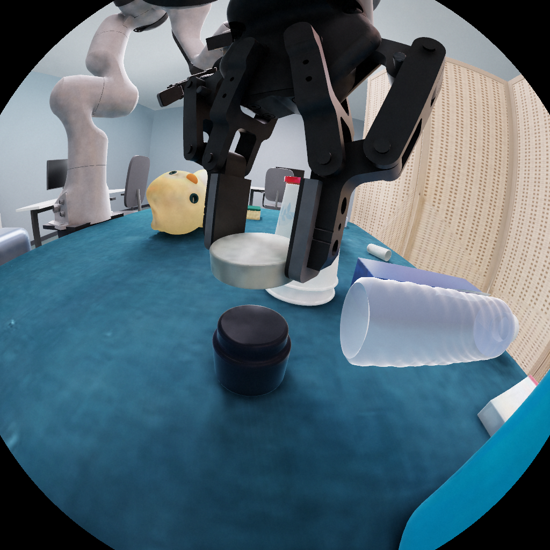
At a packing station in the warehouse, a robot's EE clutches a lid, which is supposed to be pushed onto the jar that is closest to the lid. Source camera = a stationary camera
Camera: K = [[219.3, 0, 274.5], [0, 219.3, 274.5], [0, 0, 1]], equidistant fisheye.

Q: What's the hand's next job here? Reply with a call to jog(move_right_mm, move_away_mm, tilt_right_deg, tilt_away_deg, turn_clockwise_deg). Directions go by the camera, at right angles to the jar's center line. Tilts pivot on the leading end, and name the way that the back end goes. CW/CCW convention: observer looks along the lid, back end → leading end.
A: jog(1.2, -6.5, 4, 4, 0)
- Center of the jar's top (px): (253, 322)
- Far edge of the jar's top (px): (254, 303)
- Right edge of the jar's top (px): (288, 324)
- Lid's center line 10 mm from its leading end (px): (255, 246)
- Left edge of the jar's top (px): (217, 318)
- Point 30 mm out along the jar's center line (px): (258, 264)
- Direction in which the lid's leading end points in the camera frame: [-0.06, 0.88, 0.47]
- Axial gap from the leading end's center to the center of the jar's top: 26.0 mm
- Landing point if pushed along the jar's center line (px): (251, 314)
